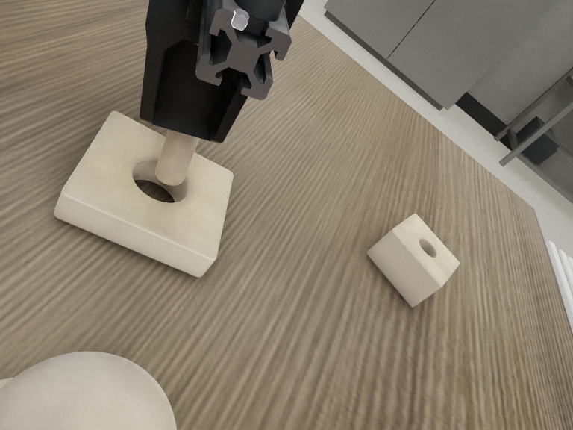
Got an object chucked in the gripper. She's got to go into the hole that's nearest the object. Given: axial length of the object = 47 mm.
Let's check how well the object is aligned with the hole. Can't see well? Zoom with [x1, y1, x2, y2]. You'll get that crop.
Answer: [90, 110, 210, 230]
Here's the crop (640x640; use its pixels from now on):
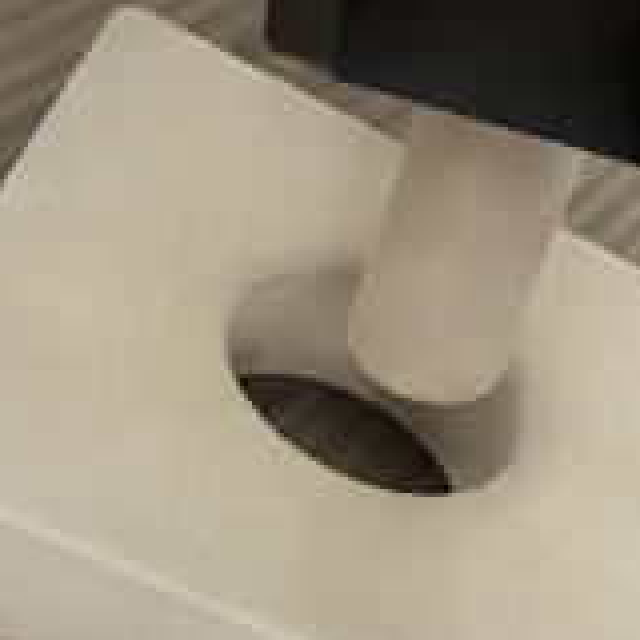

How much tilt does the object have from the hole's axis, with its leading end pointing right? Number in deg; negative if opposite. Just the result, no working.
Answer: 8

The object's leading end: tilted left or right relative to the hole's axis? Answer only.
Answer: right

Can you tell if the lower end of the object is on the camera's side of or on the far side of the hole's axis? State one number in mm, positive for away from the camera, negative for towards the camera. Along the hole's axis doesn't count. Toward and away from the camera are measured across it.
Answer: 0.7

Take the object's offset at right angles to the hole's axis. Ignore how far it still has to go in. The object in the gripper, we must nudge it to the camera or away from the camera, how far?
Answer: To the camera, 0.7 mm.
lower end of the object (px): [423, 355]
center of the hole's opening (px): [382, 372]
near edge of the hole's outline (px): [329, 462]
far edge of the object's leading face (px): [447, 312]
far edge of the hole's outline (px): [430, 290]
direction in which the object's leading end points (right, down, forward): [-0.41, 0.66, 0.62]
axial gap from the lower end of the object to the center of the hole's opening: 2.0 mm
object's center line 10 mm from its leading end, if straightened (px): [493, 235]
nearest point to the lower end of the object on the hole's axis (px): [395, 349]
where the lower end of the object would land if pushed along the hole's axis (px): [410, 378]
